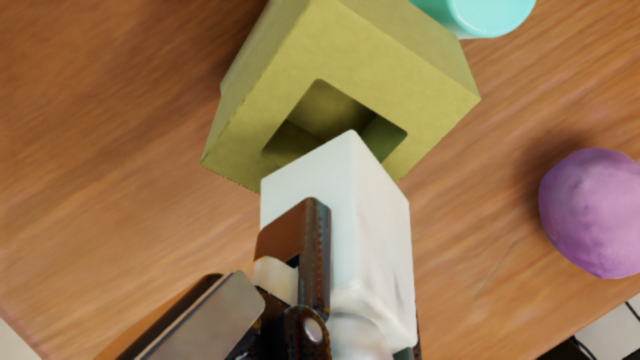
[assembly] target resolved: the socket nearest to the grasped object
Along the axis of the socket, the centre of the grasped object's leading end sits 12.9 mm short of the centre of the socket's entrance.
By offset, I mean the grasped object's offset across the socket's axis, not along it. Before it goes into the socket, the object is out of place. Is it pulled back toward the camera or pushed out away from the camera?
Pushed out

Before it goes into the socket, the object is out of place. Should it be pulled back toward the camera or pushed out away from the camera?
Pulled back

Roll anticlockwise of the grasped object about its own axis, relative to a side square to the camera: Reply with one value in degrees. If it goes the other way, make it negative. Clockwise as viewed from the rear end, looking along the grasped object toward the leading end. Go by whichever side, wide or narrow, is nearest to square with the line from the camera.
32

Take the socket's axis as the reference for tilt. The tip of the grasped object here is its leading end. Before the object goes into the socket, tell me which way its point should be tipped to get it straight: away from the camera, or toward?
Toward

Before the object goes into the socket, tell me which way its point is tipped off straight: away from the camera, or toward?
Away

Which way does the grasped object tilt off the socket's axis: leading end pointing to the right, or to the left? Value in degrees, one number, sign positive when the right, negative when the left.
-1

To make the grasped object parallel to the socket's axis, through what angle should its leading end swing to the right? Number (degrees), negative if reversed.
1

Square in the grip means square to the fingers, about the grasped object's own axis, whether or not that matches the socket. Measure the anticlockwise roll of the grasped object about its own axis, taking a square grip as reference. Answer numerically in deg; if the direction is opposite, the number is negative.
-9

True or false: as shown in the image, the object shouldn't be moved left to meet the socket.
False

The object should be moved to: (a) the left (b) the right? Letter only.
a

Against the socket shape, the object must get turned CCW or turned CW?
CCW

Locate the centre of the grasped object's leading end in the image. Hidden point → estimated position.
(335, 190)

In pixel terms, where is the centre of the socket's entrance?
(332, 144)

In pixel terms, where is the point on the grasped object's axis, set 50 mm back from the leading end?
(339, 315)

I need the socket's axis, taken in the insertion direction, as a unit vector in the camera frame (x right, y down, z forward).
[0.03, -0.63, 0.77]

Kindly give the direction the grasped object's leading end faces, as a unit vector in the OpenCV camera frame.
[0.01, -0.61, 0.79]

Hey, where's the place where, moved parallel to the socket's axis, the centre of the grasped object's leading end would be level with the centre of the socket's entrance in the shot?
(335, 166)
